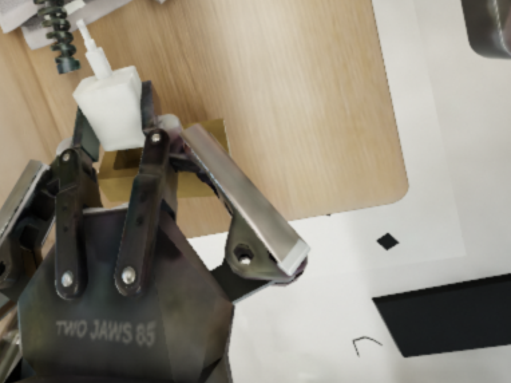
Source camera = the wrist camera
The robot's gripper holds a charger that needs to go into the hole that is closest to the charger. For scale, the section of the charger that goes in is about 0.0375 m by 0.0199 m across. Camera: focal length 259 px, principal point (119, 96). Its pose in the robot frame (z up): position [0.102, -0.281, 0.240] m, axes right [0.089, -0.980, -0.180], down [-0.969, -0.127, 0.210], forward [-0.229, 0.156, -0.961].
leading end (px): (136, 147)
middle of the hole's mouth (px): (140, 155)
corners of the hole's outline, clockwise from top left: (118, 147), (167, 140), (166, 164), (112, 170)
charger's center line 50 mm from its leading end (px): (107, 88)
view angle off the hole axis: 47°
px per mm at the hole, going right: 1.4
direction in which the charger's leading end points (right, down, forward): [0.38, 0.80, 0.47]
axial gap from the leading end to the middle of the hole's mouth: 10 mm
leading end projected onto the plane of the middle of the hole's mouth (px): (141, 157)
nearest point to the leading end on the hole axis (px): (135, 145)
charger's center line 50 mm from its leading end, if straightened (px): (106, 90)

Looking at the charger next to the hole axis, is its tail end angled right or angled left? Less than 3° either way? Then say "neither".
neither

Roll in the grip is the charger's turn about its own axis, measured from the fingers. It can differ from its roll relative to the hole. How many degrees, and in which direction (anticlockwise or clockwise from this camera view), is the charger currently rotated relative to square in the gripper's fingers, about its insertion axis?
7°, clockwise

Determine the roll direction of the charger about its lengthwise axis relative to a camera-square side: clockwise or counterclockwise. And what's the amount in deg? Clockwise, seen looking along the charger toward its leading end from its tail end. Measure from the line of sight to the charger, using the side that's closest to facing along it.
clockwise, 29°

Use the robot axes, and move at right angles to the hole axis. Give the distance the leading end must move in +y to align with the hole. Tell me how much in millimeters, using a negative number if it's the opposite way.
1

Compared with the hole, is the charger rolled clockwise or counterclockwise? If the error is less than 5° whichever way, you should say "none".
none

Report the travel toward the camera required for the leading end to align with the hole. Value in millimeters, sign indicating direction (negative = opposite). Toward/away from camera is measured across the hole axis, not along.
-2

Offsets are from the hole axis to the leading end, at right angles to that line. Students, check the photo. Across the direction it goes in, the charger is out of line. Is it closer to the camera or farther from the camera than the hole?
Closer

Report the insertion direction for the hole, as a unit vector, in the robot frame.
[-0.84, -0.40, -0.38]

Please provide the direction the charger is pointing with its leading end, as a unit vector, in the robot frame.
[-0.85, -0.40, -0.35]
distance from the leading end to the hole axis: 2 mm
